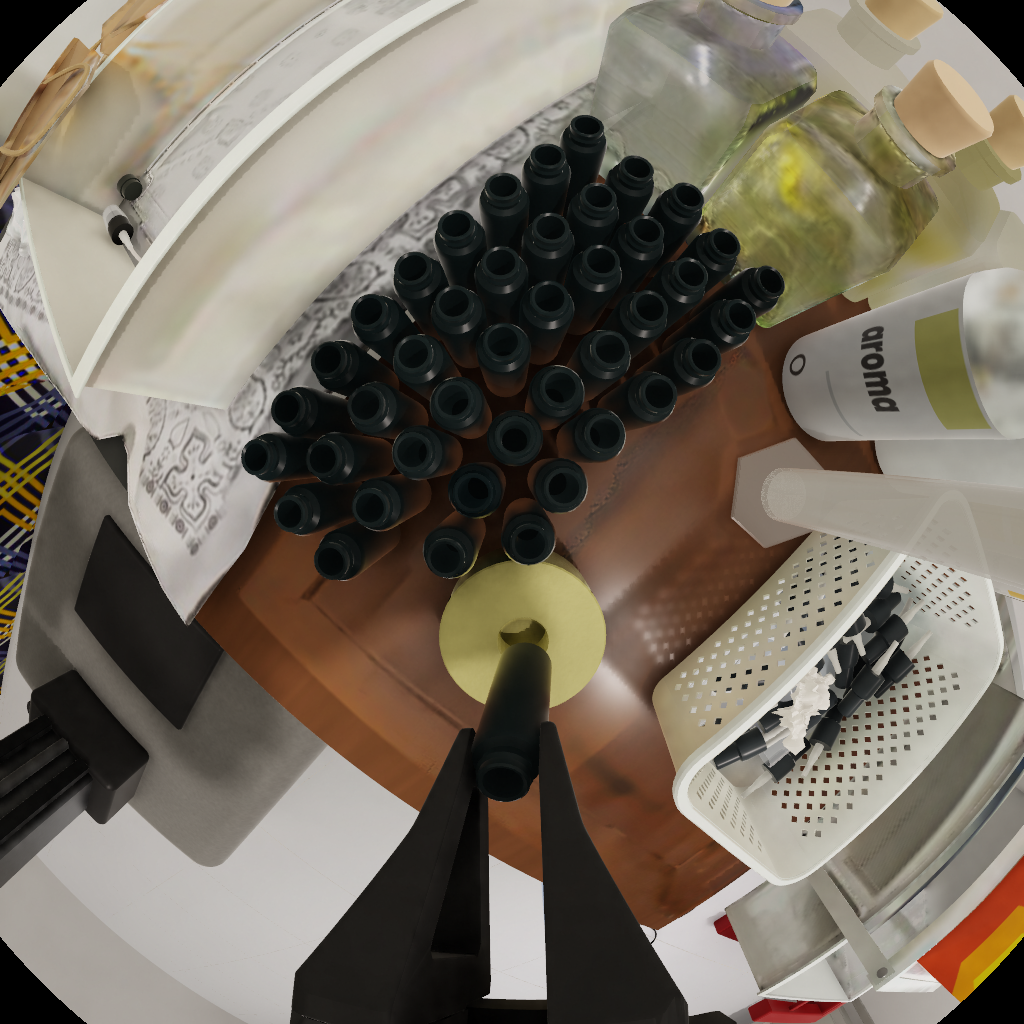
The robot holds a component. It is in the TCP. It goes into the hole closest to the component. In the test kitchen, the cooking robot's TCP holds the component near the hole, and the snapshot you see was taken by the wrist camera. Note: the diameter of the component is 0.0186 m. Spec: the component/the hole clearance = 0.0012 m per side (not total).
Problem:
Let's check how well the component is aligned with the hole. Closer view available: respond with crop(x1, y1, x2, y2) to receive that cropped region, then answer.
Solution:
crop(380, 570, 660, 850)
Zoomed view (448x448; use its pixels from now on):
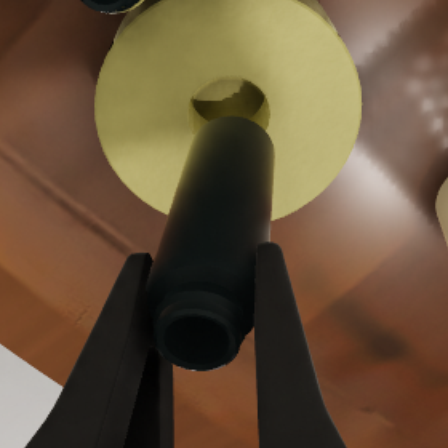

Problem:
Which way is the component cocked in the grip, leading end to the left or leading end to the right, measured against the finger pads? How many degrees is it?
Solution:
1° right

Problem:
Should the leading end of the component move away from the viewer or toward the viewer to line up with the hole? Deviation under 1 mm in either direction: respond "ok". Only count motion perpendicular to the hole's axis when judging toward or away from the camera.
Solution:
Away

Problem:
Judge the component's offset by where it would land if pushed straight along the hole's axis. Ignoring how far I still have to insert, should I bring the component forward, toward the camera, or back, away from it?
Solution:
I should bring it back.

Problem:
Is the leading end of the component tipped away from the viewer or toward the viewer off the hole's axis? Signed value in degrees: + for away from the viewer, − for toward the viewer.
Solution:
-1

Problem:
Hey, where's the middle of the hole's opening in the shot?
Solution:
[228, 114]

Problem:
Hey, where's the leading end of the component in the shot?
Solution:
[232, 152]

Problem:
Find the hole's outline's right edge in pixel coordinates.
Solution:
[270, 112]

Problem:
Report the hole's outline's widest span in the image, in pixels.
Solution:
83

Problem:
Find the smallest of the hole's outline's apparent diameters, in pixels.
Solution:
75

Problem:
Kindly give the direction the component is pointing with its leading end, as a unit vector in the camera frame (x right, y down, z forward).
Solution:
[0.11, -0.13, 0.99]

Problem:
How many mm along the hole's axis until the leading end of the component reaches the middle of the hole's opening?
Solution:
26.7 mm

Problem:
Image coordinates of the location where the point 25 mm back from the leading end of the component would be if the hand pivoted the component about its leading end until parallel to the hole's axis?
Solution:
[235, 209]

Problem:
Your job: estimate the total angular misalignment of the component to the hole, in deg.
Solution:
6
